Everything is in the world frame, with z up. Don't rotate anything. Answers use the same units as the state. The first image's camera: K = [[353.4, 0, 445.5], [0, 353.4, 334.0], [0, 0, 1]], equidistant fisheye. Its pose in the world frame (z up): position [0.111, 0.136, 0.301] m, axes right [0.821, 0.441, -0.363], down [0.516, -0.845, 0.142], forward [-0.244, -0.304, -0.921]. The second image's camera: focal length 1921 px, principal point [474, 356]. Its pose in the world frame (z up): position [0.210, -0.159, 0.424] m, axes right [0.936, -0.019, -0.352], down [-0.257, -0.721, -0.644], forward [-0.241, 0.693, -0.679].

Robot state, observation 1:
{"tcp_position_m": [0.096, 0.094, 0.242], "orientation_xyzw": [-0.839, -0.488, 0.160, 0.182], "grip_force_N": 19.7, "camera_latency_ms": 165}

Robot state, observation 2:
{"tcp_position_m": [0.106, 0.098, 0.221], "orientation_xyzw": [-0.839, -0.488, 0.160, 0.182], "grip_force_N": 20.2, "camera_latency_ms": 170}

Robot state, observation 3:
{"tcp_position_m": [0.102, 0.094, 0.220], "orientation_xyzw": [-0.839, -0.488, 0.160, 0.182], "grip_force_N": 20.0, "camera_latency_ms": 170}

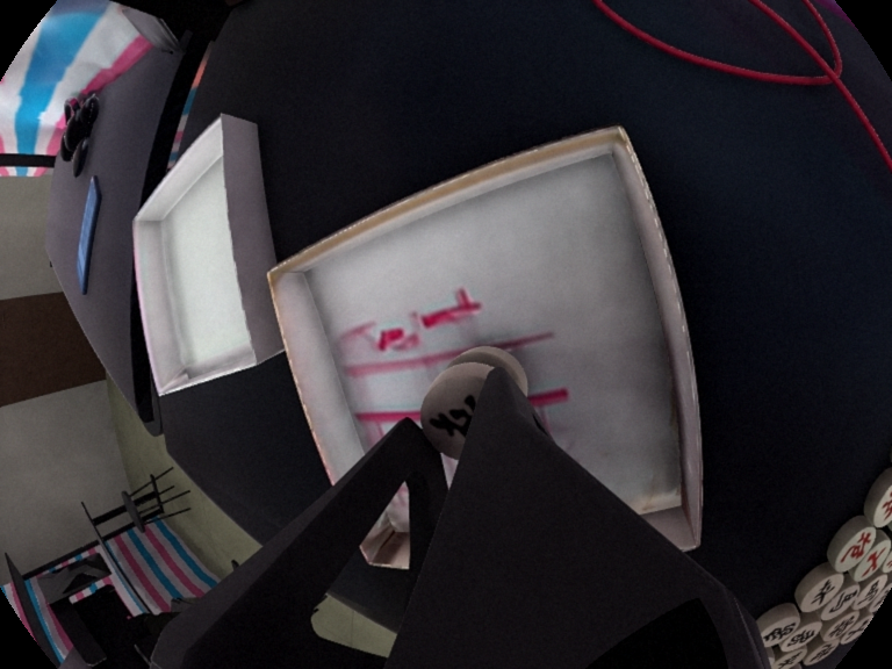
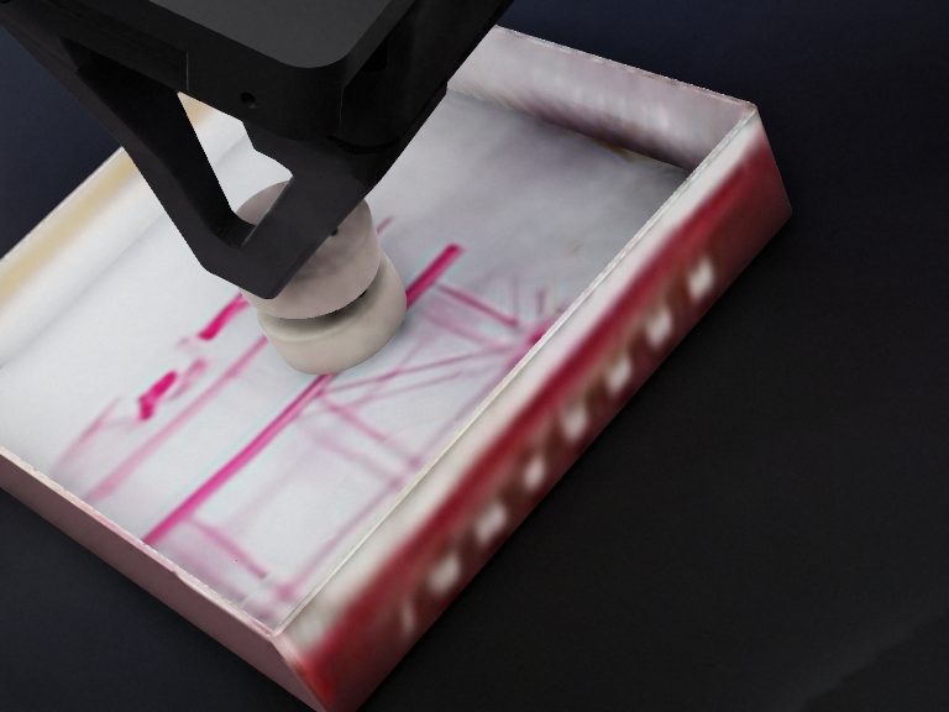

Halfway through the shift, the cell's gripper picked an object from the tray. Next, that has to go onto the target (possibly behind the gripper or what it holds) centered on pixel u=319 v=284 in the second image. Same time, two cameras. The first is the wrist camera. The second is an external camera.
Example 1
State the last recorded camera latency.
170 ms
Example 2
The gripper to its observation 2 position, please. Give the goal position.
[0.106, 0.098, 0.221]
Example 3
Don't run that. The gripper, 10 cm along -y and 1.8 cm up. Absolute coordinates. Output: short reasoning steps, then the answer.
Now at [0.102, 0.094, 0.220]
Move by [0.000, -0.100, 0.018]
x: 0.102 + 0.000 = 0.102
y: 0.094 - 0.100 = -0.006
z: 0.220 + 0.018 = 0.238
So: [0.102, -0.006, 0.238]
